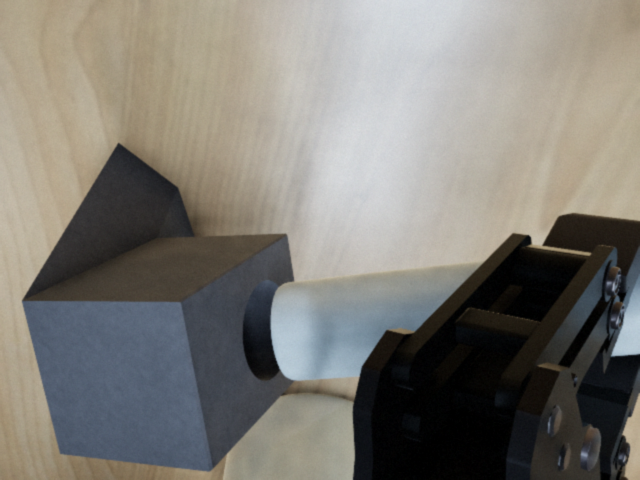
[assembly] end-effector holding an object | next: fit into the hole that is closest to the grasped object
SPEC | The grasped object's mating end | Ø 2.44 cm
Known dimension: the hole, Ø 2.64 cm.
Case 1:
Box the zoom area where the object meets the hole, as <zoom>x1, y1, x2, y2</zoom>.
<zoom>110, 150, 440, 480</zoom>
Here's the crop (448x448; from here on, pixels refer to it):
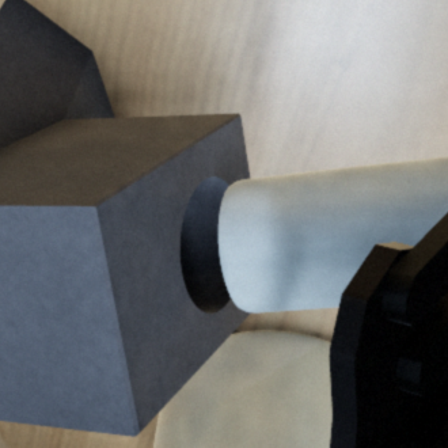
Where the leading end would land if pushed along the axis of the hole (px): [192, 245]
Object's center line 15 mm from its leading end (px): [317, 239]
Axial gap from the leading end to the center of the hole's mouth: 9.7 mm

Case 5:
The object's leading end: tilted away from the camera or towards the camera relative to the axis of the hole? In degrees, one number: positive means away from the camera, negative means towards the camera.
-7
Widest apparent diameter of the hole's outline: 136 px
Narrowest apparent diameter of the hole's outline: 64 px

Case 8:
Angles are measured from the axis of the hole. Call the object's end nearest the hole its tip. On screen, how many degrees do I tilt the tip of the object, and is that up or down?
6°, up

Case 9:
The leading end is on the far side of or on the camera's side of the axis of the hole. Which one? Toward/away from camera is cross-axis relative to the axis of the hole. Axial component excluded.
Camera's side

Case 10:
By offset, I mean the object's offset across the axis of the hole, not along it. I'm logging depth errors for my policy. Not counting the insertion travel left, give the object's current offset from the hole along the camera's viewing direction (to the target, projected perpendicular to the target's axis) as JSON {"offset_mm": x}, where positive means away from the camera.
{"offset_mm": -8.4}
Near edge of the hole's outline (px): [180, 243]
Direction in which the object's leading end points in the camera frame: [-0.95, 0.12, 0.28]
